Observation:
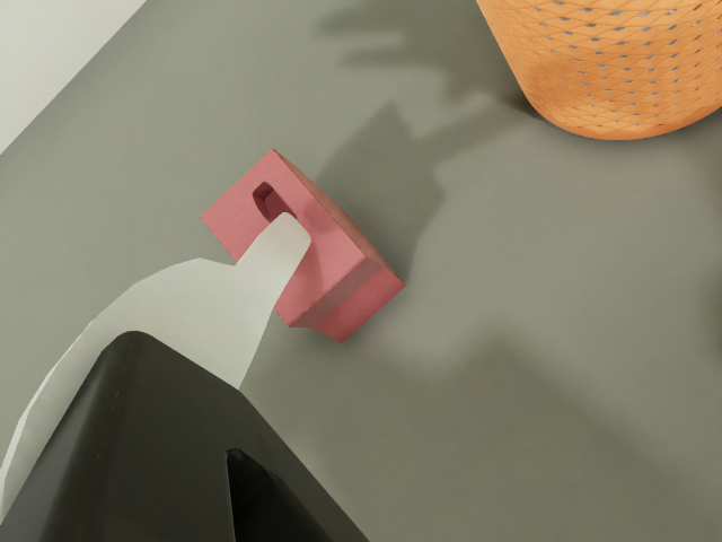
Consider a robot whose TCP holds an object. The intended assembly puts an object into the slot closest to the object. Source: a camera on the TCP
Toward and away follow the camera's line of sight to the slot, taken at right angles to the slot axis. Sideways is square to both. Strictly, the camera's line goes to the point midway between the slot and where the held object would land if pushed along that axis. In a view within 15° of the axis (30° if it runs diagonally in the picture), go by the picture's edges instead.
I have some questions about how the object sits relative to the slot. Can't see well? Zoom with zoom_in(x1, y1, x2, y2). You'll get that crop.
zoom_in(210, 120, 390, 300)
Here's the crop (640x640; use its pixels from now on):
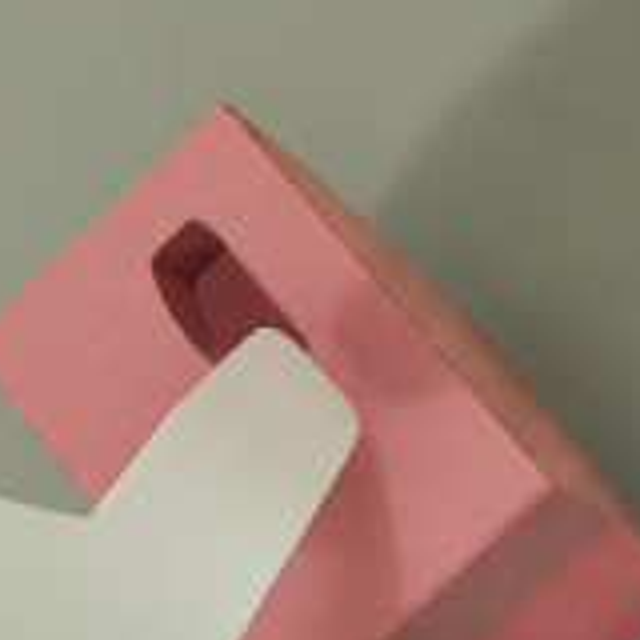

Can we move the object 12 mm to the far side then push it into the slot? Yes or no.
No. Swing the object's back end 8 degrees toward the top of the picture and 19 degrees to the far side, pivoting on its leading end. Then make that move, and push it straight in.
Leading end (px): [309, 378]
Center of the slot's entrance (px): [222, 311]
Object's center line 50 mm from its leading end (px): [239, 472]
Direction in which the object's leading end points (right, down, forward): [-0.01, -0.18, 0.98]

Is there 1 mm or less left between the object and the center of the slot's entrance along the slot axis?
No
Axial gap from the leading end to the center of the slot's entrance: 6 mm
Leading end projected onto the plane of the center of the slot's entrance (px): [331, 390]
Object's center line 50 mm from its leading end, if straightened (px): [59, 250]
